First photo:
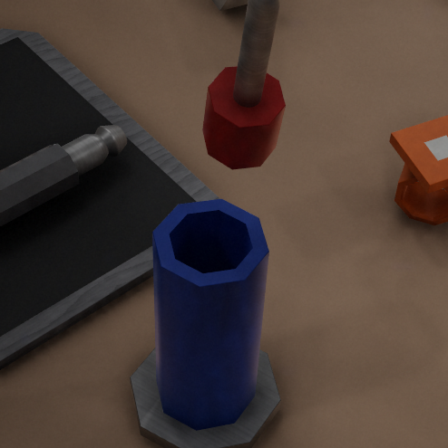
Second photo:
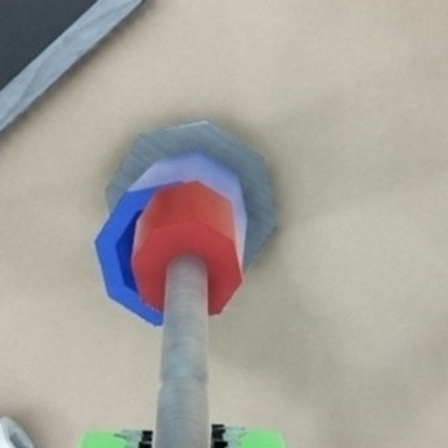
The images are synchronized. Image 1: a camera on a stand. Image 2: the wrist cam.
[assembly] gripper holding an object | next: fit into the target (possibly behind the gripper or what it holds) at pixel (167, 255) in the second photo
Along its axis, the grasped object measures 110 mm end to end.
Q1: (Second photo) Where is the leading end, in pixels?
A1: (188,229)
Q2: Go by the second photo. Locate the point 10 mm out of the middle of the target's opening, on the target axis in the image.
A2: (163,263)
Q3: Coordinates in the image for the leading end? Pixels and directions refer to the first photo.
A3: (239,139)
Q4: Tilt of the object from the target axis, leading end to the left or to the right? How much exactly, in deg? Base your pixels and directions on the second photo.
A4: Left, 3°
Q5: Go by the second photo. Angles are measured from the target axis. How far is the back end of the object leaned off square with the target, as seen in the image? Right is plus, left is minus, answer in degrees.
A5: 3°
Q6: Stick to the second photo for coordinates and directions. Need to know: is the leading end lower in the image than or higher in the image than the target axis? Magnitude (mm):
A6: Higher, 10 mm
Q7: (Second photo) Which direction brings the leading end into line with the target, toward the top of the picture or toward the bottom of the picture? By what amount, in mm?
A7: Down, 10 mm
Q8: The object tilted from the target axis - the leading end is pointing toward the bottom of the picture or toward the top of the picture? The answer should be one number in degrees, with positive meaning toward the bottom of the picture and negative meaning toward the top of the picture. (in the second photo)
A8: -12
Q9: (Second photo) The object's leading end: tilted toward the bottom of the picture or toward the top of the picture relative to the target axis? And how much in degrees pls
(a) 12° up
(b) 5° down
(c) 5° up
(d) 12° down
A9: a
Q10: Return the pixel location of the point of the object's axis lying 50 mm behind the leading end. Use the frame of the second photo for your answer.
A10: (184,349)
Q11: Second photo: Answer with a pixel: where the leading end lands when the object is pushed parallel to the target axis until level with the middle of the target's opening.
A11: (197,207)
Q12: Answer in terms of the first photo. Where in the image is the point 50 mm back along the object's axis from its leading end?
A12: (260,24)
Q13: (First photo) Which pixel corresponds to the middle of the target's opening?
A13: (211,241)
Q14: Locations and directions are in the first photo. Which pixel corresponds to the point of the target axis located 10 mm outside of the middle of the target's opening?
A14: (211,218)
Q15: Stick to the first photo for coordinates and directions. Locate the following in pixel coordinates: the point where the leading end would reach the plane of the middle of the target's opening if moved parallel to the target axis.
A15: (234,213)
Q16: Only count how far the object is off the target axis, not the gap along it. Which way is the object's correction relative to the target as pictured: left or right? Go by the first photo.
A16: Left
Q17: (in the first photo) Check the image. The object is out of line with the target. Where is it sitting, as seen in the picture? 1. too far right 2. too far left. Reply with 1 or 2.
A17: 1
